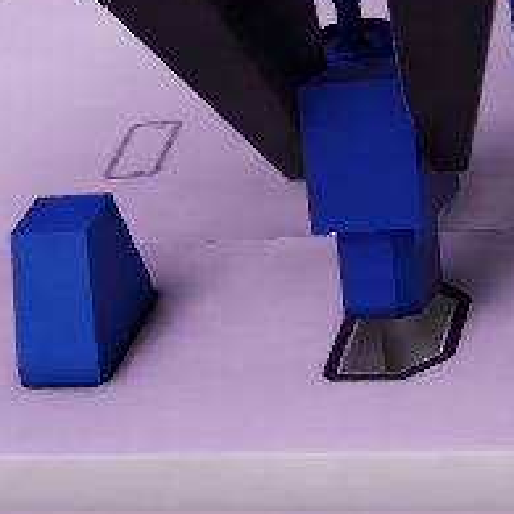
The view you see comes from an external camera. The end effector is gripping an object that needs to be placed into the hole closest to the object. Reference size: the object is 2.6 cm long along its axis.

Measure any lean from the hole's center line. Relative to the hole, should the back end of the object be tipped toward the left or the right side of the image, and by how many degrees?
Toward the left side, 3 degrees
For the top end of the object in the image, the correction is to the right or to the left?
left
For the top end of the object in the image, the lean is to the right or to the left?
right
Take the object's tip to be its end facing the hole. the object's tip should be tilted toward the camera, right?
no
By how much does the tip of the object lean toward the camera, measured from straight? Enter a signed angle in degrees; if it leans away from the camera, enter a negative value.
15°
